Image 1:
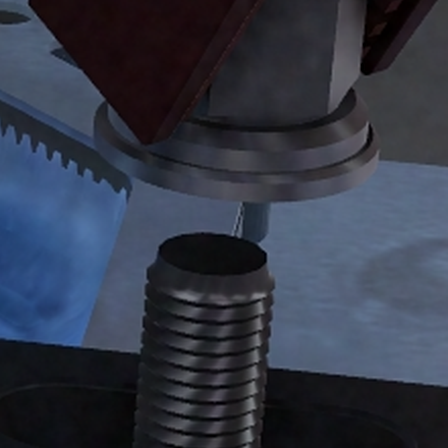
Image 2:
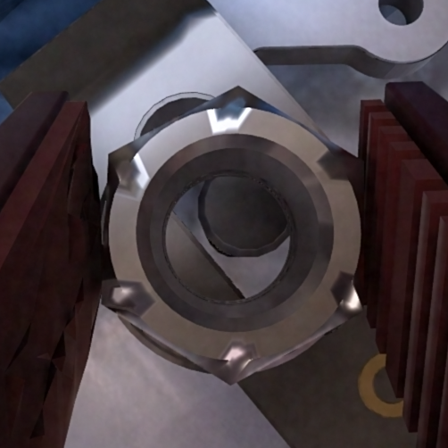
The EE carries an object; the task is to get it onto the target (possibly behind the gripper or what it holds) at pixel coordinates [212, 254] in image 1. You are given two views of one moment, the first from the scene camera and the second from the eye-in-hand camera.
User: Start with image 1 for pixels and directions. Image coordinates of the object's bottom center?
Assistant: [235, 147]
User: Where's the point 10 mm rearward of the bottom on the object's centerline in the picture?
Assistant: [243, 64]
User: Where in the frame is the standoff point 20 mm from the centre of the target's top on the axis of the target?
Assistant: [226, 90]
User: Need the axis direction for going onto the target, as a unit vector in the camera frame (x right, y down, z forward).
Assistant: [-0.07, 0.91, 0.40]
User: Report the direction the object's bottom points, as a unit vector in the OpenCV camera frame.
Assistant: [-0.08, 0.91, 0.40]
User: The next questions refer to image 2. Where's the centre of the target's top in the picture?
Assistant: [248, 206]
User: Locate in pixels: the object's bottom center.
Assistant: [227, 238]
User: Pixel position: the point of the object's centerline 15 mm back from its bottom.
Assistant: [231, 234]
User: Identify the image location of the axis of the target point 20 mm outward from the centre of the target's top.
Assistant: [255, 194]
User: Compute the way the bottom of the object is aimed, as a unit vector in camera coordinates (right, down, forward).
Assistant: [-0.01, 0.12, 0.99]
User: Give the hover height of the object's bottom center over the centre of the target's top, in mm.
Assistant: 15.5
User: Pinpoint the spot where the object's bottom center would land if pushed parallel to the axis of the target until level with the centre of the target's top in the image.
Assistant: [226, 240]
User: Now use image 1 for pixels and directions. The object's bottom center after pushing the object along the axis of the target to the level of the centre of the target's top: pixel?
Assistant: [224, 274]
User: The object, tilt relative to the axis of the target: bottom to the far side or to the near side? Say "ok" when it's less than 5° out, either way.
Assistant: ok
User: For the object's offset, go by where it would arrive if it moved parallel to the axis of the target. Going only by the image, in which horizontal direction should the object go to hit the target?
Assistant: Leftward
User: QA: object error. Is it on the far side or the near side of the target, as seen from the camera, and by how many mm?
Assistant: Near side, 5.7 mm
